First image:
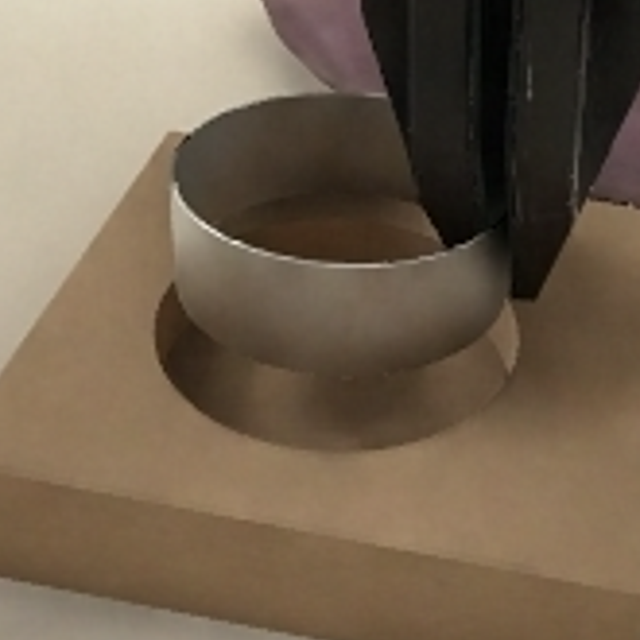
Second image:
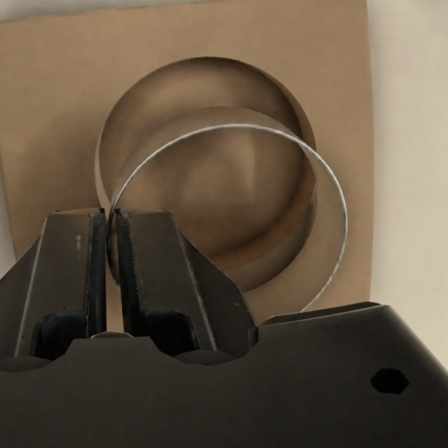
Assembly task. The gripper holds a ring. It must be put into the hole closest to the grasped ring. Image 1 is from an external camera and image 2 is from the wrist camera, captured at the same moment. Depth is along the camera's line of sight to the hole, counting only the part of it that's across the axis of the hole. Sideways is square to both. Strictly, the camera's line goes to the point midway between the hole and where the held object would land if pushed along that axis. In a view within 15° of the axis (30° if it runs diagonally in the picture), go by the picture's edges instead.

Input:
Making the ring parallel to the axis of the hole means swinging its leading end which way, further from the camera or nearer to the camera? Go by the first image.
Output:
Further
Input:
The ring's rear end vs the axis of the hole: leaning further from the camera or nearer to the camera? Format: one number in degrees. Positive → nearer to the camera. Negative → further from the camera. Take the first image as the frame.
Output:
-3
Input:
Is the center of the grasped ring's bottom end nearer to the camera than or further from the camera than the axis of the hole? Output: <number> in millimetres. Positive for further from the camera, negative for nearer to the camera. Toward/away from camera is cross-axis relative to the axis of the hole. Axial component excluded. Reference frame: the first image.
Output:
9
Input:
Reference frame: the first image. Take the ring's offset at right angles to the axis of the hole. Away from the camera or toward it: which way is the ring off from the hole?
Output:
away
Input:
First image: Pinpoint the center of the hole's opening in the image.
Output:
(338, 323)
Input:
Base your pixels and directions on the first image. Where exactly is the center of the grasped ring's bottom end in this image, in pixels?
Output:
(344, 274)
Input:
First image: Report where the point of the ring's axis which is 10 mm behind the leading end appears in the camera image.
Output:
(345, 215)
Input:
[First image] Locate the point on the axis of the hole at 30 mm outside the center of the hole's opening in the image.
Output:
(343, 137)
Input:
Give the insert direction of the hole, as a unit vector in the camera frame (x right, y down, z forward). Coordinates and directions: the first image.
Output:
[-0.08, 0.77, 0.64]
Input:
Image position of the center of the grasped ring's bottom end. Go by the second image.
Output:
(218, 210)
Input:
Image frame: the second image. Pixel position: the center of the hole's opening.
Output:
(208, 170)
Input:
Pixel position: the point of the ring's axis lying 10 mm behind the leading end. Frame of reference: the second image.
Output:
(225, 228)
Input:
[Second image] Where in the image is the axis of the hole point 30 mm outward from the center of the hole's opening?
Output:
(227, 216)
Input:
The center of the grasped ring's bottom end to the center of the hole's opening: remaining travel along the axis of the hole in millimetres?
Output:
2 mm
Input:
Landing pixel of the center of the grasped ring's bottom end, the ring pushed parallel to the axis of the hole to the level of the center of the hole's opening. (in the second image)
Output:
(217, 208)
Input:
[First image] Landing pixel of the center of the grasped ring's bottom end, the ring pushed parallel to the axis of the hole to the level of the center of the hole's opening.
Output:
(343, 283)
